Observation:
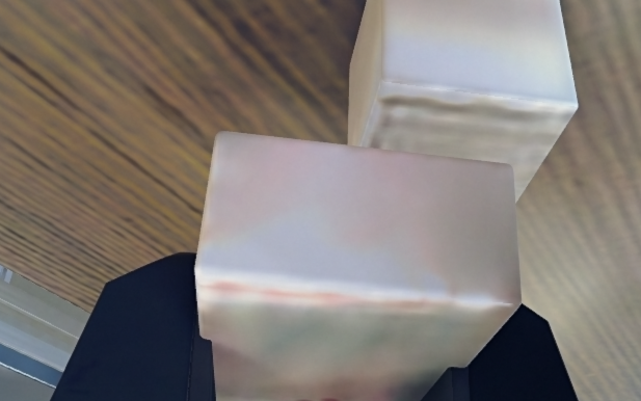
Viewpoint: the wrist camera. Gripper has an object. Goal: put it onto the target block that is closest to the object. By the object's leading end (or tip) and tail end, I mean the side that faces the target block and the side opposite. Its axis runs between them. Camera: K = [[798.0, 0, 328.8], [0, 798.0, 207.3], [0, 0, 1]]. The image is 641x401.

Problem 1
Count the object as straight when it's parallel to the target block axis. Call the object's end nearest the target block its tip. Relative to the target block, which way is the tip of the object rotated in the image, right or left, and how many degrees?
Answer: Right, 2 degrees

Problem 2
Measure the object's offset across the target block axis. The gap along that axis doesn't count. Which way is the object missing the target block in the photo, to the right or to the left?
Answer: It's missing it to the left.

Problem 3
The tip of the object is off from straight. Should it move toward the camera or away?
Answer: away

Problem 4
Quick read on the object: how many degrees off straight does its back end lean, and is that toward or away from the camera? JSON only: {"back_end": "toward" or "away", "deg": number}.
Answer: {"back_end": "away", "deg": 4}

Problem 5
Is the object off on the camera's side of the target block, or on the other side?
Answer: the camera's side

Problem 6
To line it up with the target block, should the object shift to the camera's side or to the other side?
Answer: the other side

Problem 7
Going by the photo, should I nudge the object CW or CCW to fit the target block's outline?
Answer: Nudge it 2° CW.
